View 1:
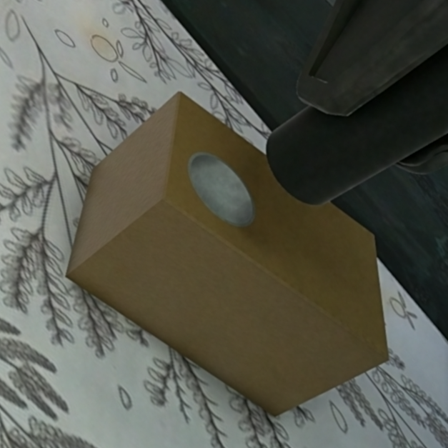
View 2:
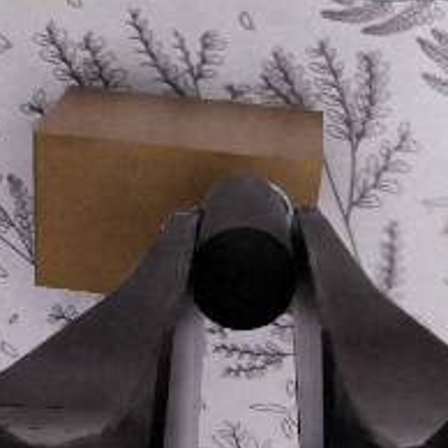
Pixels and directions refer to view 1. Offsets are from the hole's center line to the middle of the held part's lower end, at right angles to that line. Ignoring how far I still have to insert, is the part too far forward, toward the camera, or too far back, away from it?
It's too far forward.

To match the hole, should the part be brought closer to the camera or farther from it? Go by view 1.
Farther

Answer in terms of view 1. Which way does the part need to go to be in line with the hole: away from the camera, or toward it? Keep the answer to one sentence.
It needs to go away from the camera.

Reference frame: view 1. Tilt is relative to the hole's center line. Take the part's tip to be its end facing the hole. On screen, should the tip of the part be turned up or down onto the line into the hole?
down

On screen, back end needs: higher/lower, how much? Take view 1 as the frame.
Higher, 3°

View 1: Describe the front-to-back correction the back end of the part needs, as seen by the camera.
Leaning away from the camera

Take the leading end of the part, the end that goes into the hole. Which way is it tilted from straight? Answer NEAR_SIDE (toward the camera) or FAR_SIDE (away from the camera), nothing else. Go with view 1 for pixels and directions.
FAR_SIDE

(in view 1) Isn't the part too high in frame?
No

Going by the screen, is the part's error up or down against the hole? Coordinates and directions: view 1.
The error is down on the screen.

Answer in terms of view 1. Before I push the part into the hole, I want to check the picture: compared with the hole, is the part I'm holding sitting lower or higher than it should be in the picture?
lower
